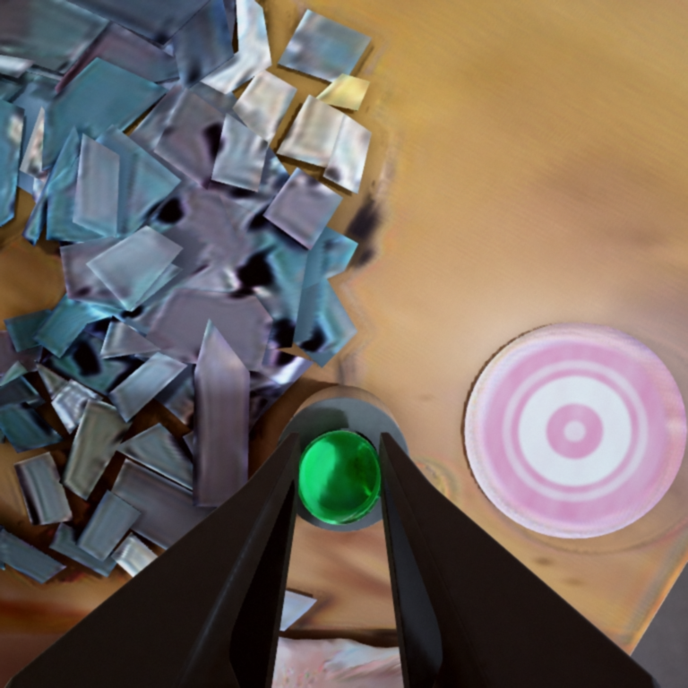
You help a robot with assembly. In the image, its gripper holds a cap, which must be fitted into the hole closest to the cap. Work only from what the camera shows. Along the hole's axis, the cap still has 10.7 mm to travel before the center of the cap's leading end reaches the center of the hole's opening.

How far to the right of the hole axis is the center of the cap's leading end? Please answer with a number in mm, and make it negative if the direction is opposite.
-0.2
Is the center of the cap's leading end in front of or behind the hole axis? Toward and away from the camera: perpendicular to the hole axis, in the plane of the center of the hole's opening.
In front
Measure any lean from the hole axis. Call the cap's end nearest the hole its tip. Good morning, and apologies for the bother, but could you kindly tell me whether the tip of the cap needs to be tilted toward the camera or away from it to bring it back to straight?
Toward
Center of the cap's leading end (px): (340, 471)
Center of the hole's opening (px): (341, 465)
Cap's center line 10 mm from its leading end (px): (339, 476)
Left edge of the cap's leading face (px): (301, 467)
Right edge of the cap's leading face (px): (380, 474)
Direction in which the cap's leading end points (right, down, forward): [0.02, 0.23, 0.97]
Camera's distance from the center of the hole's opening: 13.5 cm
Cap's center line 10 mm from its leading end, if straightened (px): (339, 483)
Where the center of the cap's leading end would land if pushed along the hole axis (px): (341, 459)
